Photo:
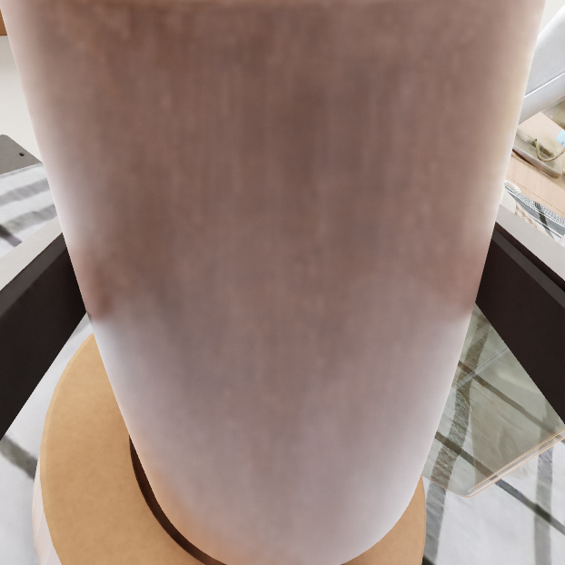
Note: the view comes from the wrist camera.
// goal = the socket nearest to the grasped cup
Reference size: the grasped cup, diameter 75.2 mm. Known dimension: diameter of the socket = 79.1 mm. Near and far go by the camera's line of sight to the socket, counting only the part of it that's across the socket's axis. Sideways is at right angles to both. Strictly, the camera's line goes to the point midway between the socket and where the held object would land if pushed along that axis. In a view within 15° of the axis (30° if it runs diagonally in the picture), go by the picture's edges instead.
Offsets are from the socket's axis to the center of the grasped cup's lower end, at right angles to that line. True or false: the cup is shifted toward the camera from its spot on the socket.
True

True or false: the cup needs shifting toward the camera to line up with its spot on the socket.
False

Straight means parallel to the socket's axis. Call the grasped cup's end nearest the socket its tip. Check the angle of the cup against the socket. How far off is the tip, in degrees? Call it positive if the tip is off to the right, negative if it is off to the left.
+20.0°
